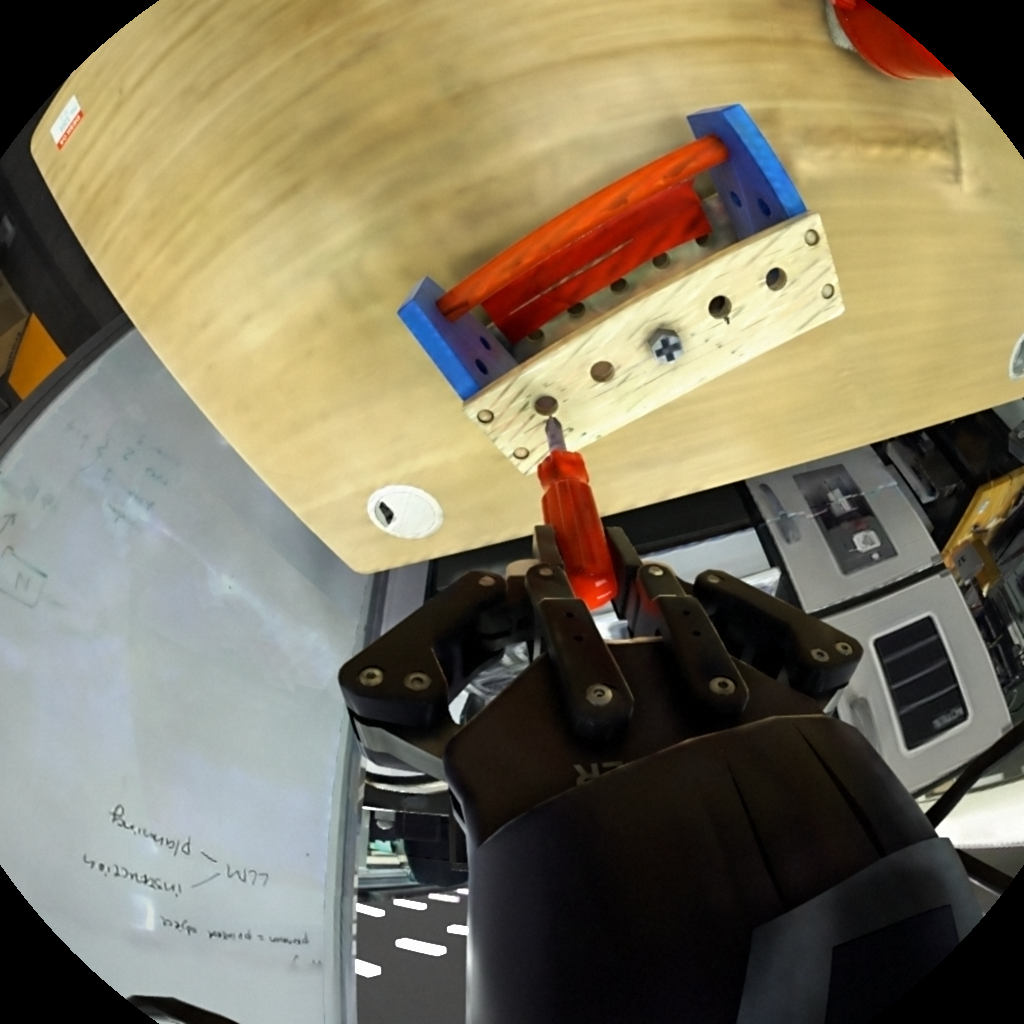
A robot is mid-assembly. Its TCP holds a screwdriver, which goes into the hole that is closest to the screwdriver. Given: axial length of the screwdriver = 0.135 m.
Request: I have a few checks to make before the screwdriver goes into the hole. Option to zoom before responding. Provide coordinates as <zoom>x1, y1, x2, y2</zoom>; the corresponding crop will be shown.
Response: <zoom>510, 370, 610, 470</zoom>
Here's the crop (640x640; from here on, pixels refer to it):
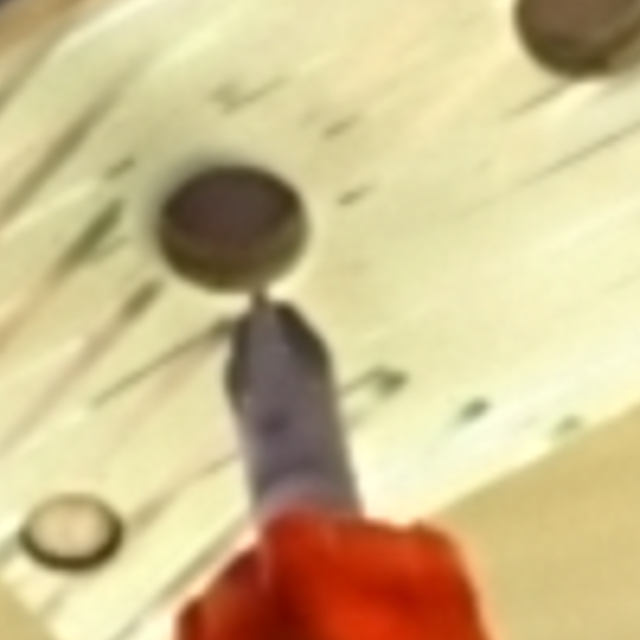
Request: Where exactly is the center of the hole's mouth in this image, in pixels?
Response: (234, 231)
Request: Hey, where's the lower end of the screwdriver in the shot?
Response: (265, 311)
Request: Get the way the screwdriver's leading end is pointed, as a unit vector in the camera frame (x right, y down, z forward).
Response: [-0.02, -0.64, 0.77]
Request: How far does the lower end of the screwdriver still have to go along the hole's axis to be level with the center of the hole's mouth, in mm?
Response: 9.4 mm
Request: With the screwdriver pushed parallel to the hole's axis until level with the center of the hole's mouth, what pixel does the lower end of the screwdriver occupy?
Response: (258, 256)
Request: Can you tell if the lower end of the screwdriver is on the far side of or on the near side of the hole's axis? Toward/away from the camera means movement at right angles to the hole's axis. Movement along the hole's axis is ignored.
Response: Far side
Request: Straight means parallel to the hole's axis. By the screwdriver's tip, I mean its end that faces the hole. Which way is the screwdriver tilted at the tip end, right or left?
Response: Left
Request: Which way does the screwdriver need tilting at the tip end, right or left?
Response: Right
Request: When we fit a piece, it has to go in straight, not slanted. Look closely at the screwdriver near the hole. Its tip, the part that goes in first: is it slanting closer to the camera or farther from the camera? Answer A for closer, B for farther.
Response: B
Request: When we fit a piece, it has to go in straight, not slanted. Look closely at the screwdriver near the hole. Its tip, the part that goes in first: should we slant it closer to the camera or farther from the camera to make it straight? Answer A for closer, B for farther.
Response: A
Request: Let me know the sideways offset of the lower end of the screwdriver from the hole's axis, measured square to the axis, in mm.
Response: 3.7
